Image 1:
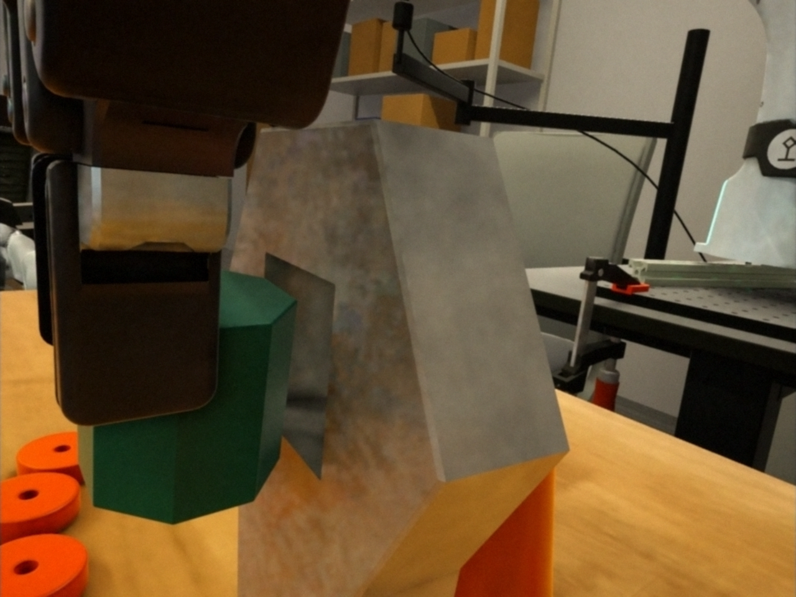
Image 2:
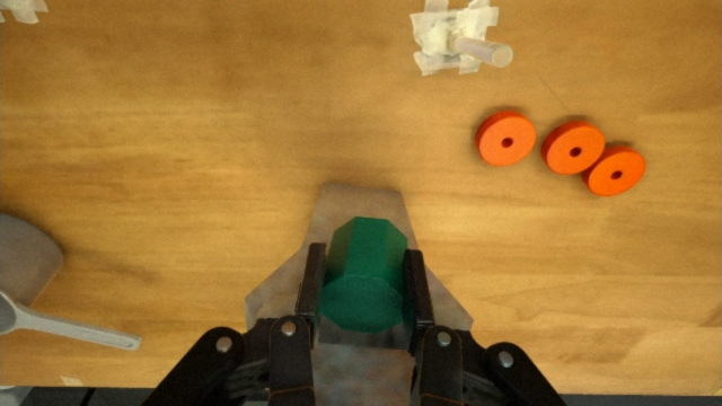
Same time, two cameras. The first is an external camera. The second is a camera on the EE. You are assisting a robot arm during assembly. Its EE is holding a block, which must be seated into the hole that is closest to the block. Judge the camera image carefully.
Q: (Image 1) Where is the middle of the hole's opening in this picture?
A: [290, 355]

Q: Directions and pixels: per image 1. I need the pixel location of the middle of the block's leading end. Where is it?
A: [272, 368]

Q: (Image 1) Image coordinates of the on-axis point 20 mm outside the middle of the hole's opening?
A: [199, 363]

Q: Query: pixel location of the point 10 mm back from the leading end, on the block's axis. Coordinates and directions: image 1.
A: [229, 375]

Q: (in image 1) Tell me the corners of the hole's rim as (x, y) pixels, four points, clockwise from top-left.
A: [265, 251], [335, 284], [320, 481], [257, 405]

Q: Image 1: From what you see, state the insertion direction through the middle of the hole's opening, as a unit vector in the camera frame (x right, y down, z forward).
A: [0.84, -0.03, 0.53]

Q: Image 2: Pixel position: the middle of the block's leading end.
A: [364, 298]

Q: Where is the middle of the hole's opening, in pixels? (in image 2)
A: [362, 308]

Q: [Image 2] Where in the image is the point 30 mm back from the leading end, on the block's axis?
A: [366, 256]

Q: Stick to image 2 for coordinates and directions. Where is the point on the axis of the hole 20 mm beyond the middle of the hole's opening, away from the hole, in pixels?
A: [368, 282]

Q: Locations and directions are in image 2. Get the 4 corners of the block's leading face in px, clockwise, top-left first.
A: [351, 268], [384, 272], [379, 334], [339, 329]

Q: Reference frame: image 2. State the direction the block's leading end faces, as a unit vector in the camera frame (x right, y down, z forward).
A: [-0.03, 0.80, 0.59]

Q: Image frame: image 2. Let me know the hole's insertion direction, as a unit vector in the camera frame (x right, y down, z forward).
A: [-0.15, 0.79, 0.59]

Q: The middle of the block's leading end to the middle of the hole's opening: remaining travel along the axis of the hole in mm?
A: 4 mm

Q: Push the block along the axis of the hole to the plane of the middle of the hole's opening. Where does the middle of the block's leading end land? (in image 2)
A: [363, 303]

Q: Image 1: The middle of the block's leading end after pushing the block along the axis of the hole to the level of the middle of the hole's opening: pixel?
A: [289, 366]

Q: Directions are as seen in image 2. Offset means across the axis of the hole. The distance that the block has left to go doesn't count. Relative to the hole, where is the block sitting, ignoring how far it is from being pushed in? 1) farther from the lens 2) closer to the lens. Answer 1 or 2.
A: 1

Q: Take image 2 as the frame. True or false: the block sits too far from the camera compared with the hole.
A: True

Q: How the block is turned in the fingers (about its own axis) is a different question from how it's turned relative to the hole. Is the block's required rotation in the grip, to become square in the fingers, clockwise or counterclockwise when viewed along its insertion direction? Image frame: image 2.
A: Counterclockwise

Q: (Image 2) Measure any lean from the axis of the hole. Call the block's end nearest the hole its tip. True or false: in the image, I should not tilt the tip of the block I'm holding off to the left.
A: False

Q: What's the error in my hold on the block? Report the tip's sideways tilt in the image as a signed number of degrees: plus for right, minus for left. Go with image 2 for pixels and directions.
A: 6.6°

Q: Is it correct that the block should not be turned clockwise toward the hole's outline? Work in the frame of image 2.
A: Yes

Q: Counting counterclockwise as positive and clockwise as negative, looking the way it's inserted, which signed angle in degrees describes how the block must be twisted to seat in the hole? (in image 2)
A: 6.4°

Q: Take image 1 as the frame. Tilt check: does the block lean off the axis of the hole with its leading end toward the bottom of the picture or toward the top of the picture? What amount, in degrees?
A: Up, 2.6°
